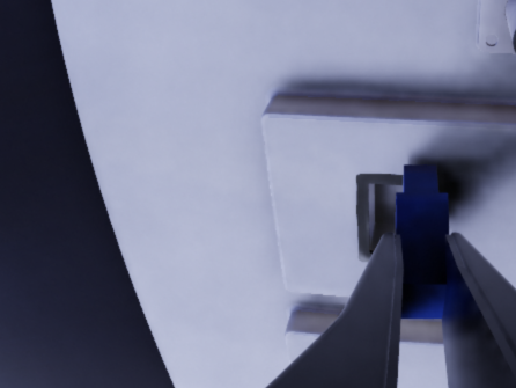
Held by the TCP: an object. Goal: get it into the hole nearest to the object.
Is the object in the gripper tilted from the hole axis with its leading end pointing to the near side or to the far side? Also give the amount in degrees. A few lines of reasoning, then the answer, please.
Leading end at [418, 200]
20 mm back along its center line: [420, 275]
If it were straight, that would be at [412, 268]
The difference has a component of 5.9 px to the far side
At about 4.0 px/mm, that's 5.9 / 4.0 = 1.5 mm
Its rear end leans asin(1.5 / 20) = 4° that way, so its leading end points to the near side
So: 4° to the near side
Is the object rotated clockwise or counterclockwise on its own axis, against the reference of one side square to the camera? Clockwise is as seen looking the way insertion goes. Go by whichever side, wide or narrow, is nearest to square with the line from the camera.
Clockwise
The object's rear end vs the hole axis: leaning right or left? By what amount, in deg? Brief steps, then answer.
Leading end at [418, 200]
20 mm back along its center line: [420, 275]
If it were straight, that would be at [412, 268]
The difference has a component of 9.8 px right
At about 5.65 px/mm, that's 9.8 / 5.65 = 1.7 mm
Its rear end leans asin(1.7 / 20) = 5° that way, so its leading end points left
So: 5° right
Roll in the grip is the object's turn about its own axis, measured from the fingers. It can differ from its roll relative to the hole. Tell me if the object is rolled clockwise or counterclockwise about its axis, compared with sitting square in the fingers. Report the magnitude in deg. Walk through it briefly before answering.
Across its leading end, its midline runs from [402, 200] to [434, 200]
Square in the fingers, that would run from [402, 199] to [434, 200]
So it's rolled about 0°
So: 0°
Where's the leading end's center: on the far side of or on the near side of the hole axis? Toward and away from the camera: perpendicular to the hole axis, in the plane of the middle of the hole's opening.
Near side
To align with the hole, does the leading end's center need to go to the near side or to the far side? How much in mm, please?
7.6 mm to the far side
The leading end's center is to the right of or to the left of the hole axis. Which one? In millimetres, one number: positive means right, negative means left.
6.2
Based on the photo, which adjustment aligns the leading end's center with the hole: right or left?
Left
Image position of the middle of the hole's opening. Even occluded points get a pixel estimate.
[385, 221]
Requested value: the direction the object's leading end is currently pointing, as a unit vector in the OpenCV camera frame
[0.03, -0.56, 0.83]
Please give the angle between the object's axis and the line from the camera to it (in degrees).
42
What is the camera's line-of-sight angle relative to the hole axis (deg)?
40
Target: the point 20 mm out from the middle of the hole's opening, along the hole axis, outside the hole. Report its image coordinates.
[375, 289]
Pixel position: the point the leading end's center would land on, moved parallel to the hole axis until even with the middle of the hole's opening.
[418, 196]
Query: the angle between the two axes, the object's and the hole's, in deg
7
